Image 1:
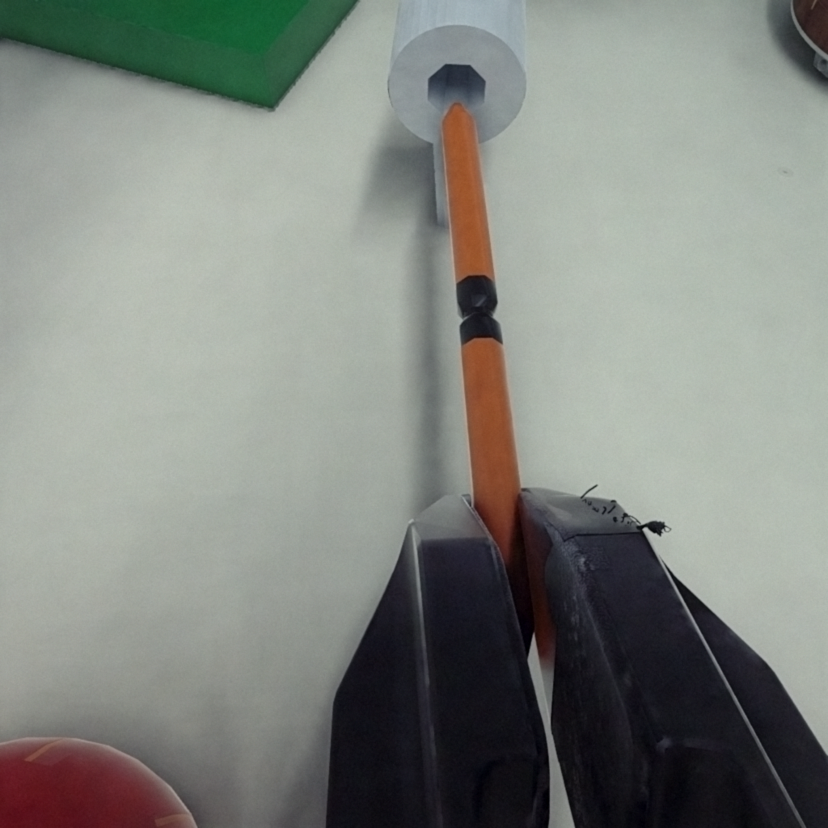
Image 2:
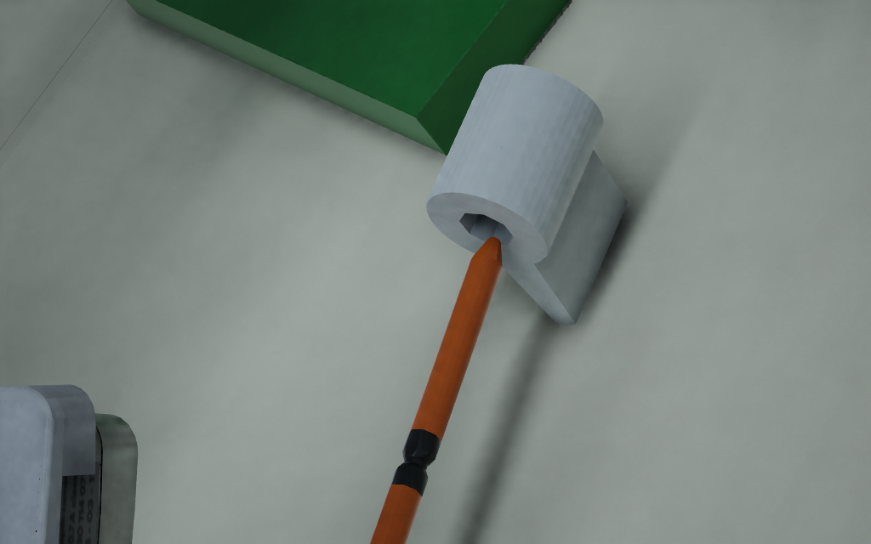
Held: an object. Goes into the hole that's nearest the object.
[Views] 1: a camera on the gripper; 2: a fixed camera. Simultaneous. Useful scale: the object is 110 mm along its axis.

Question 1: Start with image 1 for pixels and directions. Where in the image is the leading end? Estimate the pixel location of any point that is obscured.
(456, 108)
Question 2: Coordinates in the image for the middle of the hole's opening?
(456, 90)
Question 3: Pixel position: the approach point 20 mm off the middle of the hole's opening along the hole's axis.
(451, 159)
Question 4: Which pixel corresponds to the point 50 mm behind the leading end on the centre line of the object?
(475, 295)
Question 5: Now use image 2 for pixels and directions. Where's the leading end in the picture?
(494, 240)
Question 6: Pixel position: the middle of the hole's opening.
(486, 229)
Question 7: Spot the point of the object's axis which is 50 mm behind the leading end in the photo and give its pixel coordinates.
(422, 444)
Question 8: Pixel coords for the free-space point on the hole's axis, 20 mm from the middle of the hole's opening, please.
(450, 309)
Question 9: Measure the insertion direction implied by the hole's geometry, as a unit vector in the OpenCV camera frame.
[0.37, -0.83, 0.41]
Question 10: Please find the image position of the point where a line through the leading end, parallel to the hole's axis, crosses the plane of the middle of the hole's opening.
(495, 238)
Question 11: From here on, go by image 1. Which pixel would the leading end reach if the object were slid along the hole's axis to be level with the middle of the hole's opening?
(456, 106)
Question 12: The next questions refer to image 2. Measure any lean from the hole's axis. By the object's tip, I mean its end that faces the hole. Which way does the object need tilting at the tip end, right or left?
Right
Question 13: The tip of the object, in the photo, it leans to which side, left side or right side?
left
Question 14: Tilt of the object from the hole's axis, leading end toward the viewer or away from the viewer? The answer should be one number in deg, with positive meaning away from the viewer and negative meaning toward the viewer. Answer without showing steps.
5
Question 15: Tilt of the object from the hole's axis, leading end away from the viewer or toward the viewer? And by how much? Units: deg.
Away, 5 deg
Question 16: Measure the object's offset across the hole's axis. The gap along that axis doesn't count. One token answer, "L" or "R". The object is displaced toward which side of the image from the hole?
R
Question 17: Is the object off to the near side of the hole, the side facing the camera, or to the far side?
far
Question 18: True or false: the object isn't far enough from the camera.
False
